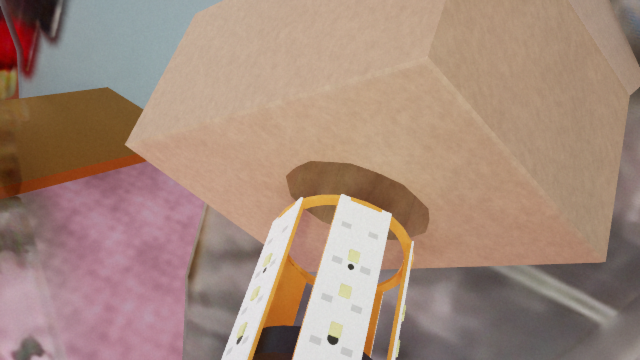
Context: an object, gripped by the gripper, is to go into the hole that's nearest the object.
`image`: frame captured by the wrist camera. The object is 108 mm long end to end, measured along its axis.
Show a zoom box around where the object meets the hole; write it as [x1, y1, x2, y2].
[200, 70, 490, 360]
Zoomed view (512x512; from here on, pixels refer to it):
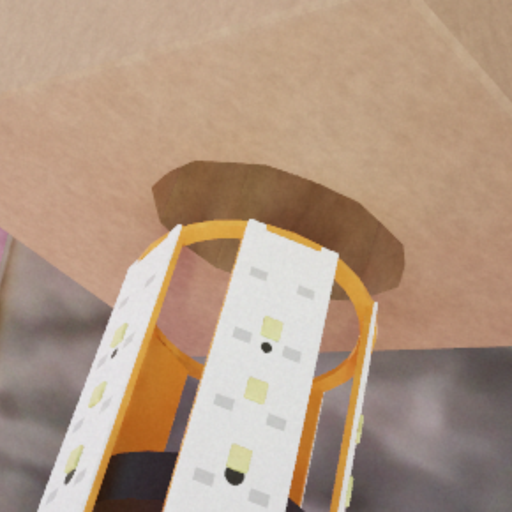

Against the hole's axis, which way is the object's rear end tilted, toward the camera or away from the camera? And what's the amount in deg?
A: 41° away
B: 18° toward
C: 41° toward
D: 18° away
B

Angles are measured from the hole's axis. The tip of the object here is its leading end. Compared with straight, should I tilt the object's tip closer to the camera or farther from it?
Closer to the camera.

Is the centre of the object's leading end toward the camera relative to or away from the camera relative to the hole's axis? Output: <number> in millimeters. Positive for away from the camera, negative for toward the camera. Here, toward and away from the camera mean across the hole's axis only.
+1.7

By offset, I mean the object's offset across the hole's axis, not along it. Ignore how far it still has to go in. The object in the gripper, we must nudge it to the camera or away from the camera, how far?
To the camera, 1.7 mm.

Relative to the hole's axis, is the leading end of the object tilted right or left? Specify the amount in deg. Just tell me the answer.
left, 3°

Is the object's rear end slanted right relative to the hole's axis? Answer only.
yes
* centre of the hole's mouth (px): [276, 235]
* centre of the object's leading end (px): [251, 311]
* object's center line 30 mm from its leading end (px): [209, 471]
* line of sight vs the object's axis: 49°
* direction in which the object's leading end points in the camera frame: [0.22, -0.67, 0.71]
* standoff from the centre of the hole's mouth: 13.0 mm
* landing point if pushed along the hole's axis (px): [276, 240]
